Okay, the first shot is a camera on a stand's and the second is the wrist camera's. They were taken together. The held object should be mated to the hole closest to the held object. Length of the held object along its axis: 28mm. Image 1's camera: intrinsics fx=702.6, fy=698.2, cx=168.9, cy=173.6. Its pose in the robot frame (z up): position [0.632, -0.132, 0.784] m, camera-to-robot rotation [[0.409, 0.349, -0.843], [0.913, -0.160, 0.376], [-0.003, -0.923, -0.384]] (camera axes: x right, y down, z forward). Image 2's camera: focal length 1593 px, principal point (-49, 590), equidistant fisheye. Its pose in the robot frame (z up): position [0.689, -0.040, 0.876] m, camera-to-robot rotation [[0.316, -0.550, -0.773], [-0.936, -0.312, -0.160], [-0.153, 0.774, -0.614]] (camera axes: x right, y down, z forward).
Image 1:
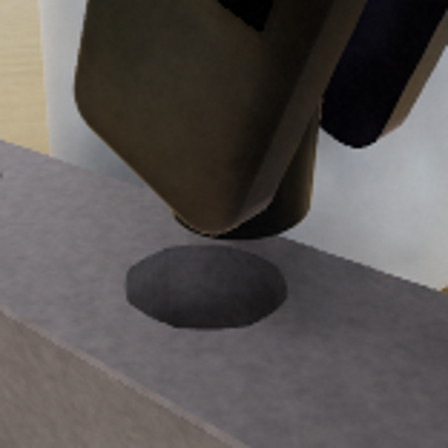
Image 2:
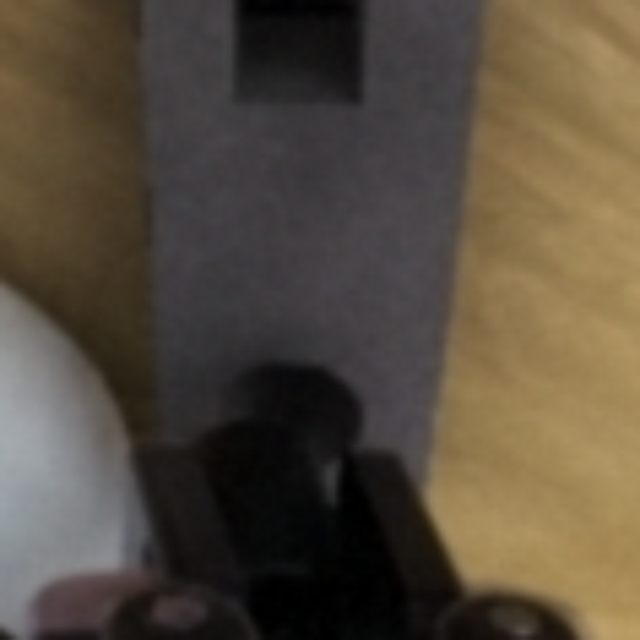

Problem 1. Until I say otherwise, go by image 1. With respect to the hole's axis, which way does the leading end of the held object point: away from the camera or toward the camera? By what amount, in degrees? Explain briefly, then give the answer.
If it were straight, the held object would be seen about 65° from end-on
It's seen about 59° from end-on
Its rear end leans 65 - 59 = 6° toward the camera, so its leading end points away from the camera
Answer: away, 6 degrees

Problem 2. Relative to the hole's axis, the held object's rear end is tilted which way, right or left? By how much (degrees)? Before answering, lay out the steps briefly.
Leading end at (239, 203)
10 mm back along its center line: (236, 121)
If it were straight, that would be at (242, 117)
The difference has a component of 6.4 px left
At about 9.61 px/mm, that's 6.4 / 9.61 = 0.7 mm
Its rear end leans asin(0.7 / 10) = 4° that way, so its leading end points right
Answer: left, 4 degrees

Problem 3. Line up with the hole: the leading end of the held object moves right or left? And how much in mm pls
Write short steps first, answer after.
Leading end at (239, 203), hole at (205, 282)
Gap along the axis ≈ 8.8 mm
Pushed straight in, it lands at (236, 272)
Its miss has a component of 31.3 px right
Scale that way ≈ 8.8 px/mm
Offset = 31.3 / 8.8 = 3.6 mm
Answer: left, 3.6 mm

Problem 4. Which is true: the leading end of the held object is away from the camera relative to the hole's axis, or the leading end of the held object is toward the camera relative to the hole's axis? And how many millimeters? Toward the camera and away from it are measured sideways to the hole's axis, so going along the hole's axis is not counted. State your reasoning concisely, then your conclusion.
Image 1: leading end at (239, 203), hole at (205, 282)
Image 2: leading end at (249, 465), hole at (286, 420)
Let g be the gap along the axis, d the offset away from image 1's camera, and s the offset to the right in image 1
s ≈ 3.6 mm
In image 1 it looks 8.8 mm out along the axis: 0.85 g + 0.52 d - 0.01 s = 8.8
In image 2 it looks -4.1 mm across the axis (right is positive): -0.83 d - 0.56 s = -4.1
Solving: g = 8.9 mm, d = 2.5 mm
Answer: away, 2.5 mm
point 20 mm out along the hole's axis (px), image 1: (208, 113)
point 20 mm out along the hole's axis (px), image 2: (284, 551)
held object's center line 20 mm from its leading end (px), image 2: (266, 604)
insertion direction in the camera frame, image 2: [0.15, -0.77, 0.61]
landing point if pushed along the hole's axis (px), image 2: (252, 410)

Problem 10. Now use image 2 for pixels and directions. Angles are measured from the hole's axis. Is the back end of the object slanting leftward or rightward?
It slants rightward.
